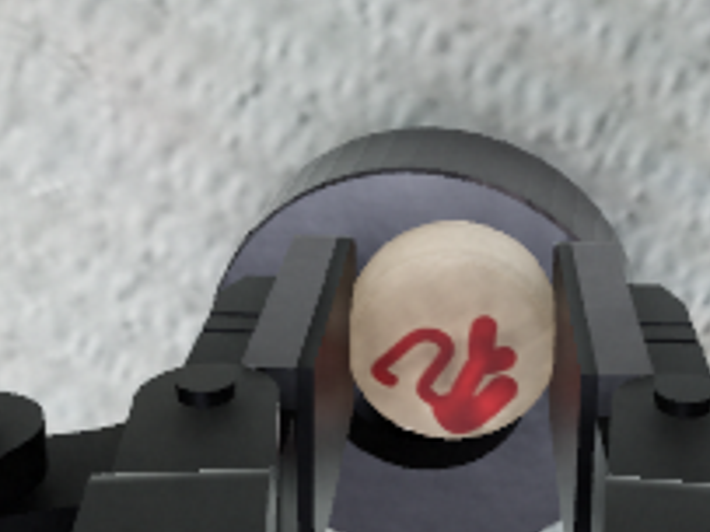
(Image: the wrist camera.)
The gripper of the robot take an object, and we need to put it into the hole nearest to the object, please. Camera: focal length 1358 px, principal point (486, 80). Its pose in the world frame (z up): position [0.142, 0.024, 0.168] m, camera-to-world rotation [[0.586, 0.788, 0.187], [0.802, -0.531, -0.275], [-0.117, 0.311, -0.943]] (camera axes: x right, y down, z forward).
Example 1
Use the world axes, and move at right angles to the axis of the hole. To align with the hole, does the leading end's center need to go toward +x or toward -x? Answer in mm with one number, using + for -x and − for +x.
-7.8
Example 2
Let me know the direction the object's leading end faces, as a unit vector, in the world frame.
[-0.08, -0.08, -0.99]
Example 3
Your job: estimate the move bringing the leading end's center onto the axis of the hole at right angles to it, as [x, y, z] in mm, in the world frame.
[7.8, -12.8, 0.0]
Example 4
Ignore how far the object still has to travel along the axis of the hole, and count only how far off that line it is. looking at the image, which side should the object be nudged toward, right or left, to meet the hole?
left
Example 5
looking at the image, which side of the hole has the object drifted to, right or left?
right
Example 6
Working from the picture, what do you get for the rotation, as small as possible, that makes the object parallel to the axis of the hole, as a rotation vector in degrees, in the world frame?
[5, -5, 0]
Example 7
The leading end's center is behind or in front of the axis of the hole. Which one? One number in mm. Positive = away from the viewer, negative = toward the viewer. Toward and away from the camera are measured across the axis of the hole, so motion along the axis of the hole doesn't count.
-14.9
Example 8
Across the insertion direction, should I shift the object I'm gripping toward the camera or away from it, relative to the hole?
I should shift it away from the camera.
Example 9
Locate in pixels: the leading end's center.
(454, 306)
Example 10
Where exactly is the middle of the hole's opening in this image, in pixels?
(419, 373)
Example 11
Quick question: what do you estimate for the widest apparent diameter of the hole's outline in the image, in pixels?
224
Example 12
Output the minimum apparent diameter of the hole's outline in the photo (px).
194
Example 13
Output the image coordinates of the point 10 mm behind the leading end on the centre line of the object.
(451, 349)
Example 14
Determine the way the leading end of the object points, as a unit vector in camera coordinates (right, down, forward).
[0.00, -0.33, 0.94]
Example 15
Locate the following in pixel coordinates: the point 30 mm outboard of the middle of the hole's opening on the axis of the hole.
(373, 515)
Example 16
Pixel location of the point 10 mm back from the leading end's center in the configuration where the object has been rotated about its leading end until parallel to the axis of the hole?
(441, 348)
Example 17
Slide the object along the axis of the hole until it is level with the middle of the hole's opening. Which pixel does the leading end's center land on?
(462, 279)
